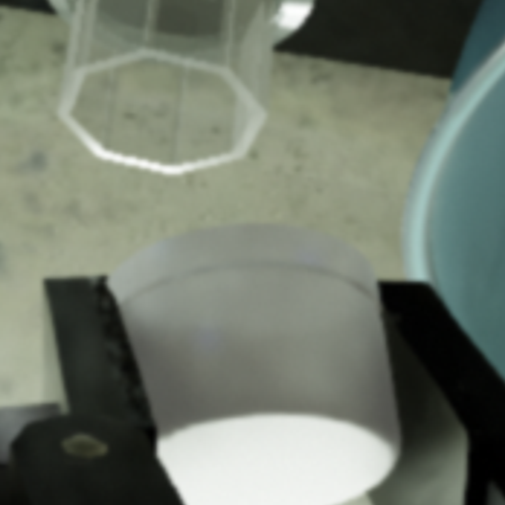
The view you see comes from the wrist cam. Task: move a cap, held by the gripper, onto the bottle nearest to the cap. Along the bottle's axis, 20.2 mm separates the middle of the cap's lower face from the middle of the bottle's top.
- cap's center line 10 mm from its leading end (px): [246, 379]
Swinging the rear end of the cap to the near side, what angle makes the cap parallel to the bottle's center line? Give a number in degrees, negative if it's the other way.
-1.3
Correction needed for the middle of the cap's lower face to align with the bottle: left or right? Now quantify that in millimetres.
10.2 mm left
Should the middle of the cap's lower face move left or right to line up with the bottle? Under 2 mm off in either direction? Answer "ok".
left
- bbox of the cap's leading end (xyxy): [99, 221, 374, 358]
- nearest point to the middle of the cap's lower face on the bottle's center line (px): [141, 269]
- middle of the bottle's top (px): [159, 114]
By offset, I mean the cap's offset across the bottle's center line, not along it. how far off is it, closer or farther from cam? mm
farther, 3.3 mm
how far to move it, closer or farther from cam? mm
closer, 3.3 mm
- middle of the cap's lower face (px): [236, 294]
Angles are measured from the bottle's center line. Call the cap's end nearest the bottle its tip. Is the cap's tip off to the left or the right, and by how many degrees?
The left, 9.7°
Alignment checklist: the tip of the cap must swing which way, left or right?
right
